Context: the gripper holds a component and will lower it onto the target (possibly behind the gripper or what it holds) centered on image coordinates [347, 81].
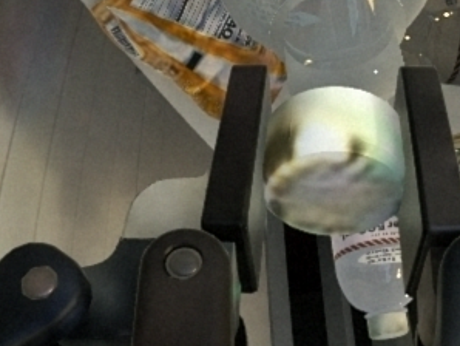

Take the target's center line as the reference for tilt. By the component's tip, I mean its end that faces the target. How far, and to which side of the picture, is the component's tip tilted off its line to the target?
6° to the right

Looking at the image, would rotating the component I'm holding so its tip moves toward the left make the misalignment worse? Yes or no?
No

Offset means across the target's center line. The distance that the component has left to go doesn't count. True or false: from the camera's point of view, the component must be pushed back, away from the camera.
False

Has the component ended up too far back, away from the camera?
Yes

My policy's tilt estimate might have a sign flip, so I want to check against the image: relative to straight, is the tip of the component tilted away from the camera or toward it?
The tip is tilted away from the camera.

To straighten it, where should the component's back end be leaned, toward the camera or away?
It should be leaned away from the camera.

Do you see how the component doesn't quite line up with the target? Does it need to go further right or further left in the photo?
It needs to go further right.

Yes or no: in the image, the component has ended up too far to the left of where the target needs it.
Yes
